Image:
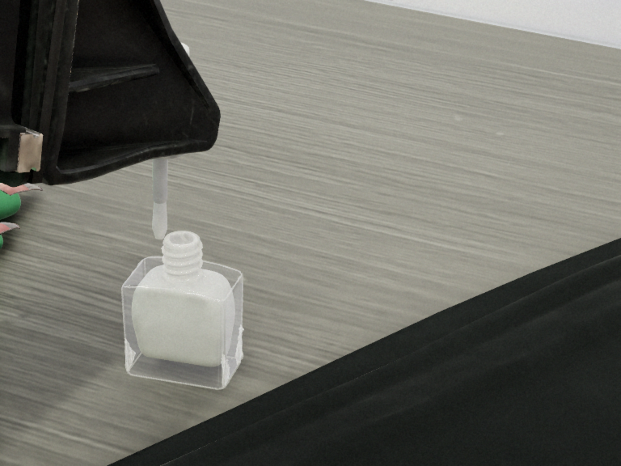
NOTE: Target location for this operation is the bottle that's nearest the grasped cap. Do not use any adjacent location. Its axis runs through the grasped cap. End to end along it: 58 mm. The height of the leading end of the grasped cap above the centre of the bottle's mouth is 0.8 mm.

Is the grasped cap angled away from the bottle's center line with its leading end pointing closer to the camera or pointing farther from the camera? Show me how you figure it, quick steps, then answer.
Leading end at (159, 237)
20 mm back along its center line: (160, 173)
If it were straight, that would be at (157, 175)
The difference has a component of 2.1 px farther from the camera
At about 1.49 px/mm, that's 2.1 / 1.49 = 1.4 mm
Its back end leans asin(1.4 / 20) = 4° that way, so its leading end points closer to the camera
=> Closer
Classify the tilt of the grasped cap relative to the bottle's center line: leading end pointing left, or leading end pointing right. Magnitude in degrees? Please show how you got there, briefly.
Leading end at (159, 237)
20 mm back along its center line: (160, 173)
If it were straight, that would be at (157, 175)
The difference has a component of 2.2 px right
At about 3.53 px/mm, that's 2.2 / 3.53 = 0.6 mm
Its back end leans asin(0.6 / 20) = 2° that way, so its leading end points left
=> Left, 2°
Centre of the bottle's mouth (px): (181, 238)
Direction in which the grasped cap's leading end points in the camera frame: [-0.04, 0.92, 0.39]
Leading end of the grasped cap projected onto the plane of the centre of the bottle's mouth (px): (159, 240)
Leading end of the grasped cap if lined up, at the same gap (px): (181, 235)
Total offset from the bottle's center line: 6.5 mm
